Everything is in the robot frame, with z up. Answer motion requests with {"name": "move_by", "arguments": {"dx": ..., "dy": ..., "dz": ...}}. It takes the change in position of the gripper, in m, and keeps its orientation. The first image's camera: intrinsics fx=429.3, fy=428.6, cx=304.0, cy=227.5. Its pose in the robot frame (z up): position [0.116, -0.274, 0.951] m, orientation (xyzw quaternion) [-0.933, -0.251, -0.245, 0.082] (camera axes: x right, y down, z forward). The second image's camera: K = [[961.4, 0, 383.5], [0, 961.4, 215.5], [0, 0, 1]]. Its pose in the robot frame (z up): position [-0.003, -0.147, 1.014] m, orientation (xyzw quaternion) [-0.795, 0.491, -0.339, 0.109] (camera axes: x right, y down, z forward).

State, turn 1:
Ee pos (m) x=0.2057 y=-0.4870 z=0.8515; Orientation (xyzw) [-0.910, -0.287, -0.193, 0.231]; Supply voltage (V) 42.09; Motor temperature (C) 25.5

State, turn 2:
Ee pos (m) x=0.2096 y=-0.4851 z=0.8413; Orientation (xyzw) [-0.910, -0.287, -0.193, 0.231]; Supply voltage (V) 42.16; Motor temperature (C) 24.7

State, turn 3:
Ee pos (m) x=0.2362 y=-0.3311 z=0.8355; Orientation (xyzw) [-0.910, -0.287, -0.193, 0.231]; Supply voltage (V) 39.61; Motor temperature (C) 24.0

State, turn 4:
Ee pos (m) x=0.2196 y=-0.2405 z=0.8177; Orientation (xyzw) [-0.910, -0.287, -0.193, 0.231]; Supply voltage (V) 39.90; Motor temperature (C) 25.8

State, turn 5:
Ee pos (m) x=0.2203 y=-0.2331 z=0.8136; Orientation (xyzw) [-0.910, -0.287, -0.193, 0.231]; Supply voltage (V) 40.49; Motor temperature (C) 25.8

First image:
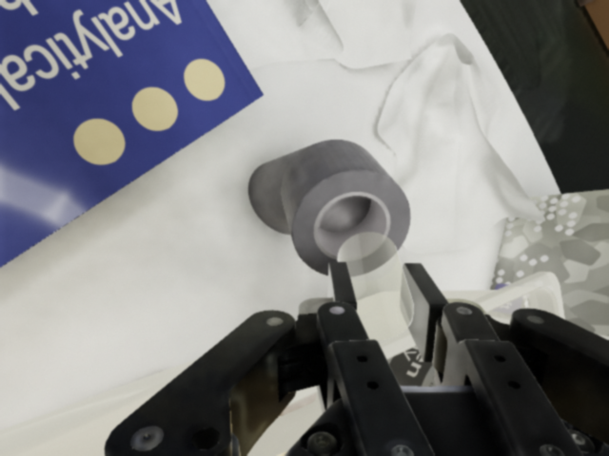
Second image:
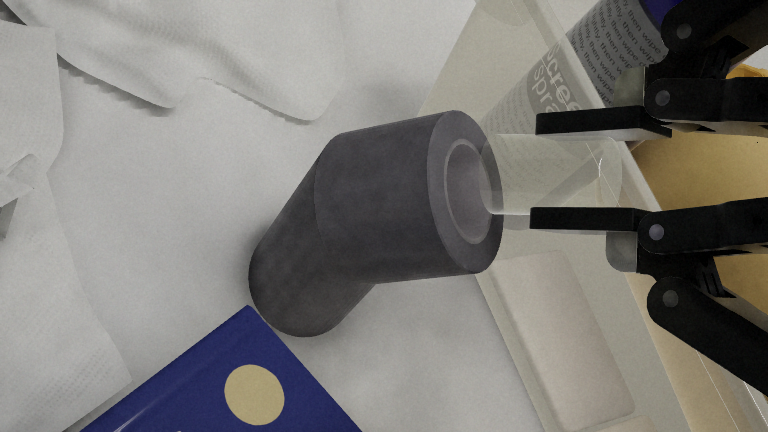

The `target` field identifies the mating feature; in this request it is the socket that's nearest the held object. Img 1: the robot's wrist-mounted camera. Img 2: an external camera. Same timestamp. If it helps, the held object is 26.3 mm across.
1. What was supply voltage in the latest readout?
40.49 V
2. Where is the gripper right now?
x=0.2203 y=-0.2331 z=0.8136
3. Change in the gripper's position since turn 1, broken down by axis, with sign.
x=0.0146 y=0.2539 z=-0.0379
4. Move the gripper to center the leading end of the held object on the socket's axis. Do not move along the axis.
{"name": "move_by", "arguments": {"dx": -0.0139, "dy": 0.0050, "dz": 0.0036}}
